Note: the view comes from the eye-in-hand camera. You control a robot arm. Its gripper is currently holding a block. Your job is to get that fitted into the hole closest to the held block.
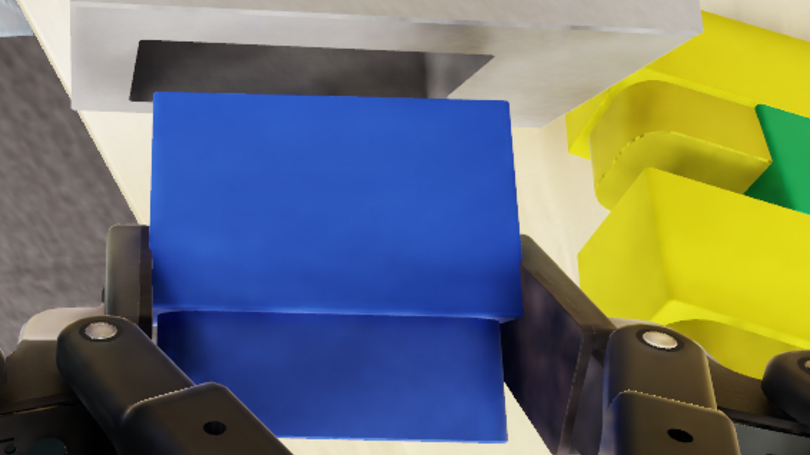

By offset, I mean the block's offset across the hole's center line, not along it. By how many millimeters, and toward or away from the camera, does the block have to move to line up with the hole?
2 mm away from the camera.
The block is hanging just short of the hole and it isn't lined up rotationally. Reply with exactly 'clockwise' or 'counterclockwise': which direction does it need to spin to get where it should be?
clockwise
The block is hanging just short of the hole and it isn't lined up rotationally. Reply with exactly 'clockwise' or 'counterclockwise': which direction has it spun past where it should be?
counterclockwise
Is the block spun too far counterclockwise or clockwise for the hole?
Counterclockwise
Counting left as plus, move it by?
3 mm
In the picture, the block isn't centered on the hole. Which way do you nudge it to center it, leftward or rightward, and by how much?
Leftward, 3 mm
